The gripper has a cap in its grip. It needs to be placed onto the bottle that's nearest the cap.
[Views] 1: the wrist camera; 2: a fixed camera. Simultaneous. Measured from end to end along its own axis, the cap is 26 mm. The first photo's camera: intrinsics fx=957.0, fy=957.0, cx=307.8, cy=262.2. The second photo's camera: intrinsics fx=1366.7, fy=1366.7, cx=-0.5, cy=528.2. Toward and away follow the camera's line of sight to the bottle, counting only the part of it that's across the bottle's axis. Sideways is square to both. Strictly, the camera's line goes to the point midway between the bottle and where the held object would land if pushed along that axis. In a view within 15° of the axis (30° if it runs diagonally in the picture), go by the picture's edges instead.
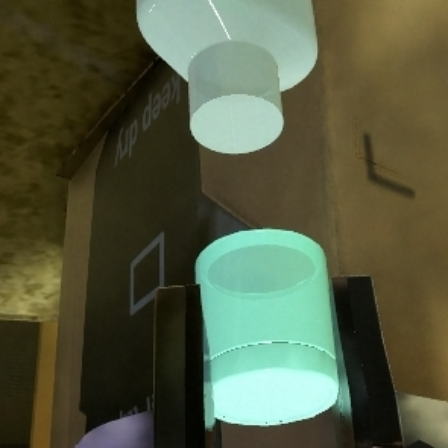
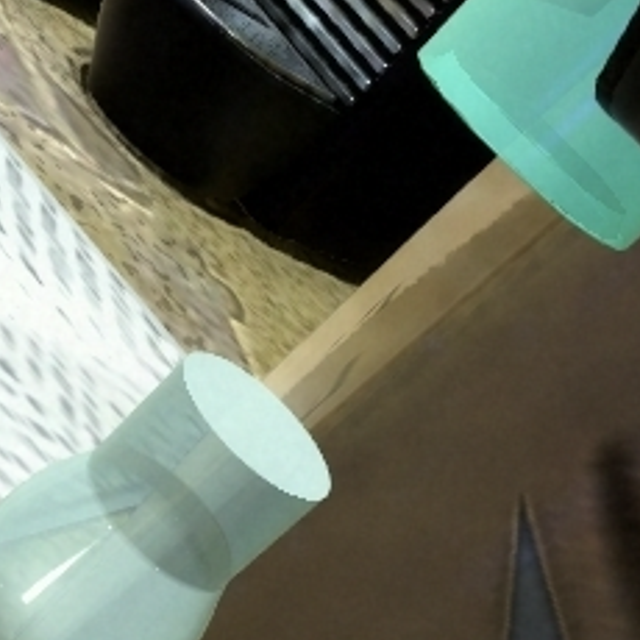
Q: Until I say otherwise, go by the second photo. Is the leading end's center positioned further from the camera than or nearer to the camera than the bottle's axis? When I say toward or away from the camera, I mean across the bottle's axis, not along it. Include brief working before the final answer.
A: The second photo: leading end at (518, 152), bottle at (257, 423)
The first photo: leading end at (260, 263), bottle at (237, 125)
Let g be the gap along the axis, d the offset away from the second photo's camera, and s the offset downward in the second photo
s ≈ -1.2 mm
In the second photo it looks 29.2 mm out along the axis: 0.94 g + 0.34 d = 29.2
In the first photo it looks 2.3 mm across the axis (right is positive): 0.79 d - 0.62 s = 2.3
Solving: g = 30.4 mm, d = 2.0 mm
Answer: Further
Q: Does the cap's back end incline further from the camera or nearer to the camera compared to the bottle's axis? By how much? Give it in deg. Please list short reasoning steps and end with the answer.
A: If it were straight, the cap would be seen about 84° from end-on
It's seen about 84° from end-on
Its back end leans 84 - 84 = 0°
Answer: 0°
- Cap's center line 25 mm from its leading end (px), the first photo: (270, 397)
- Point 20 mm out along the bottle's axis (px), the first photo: (243, 213)
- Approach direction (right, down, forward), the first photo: [-0.09, -0.86, 0.51]
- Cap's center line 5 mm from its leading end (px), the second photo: (569, 102)
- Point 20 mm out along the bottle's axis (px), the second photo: (426, 261)
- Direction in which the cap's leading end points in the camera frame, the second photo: [-0.59, 0.62, 0.52]
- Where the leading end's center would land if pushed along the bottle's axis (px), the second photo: (254, 409)
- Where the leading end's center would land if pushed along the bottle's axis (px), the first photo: (249, 125)
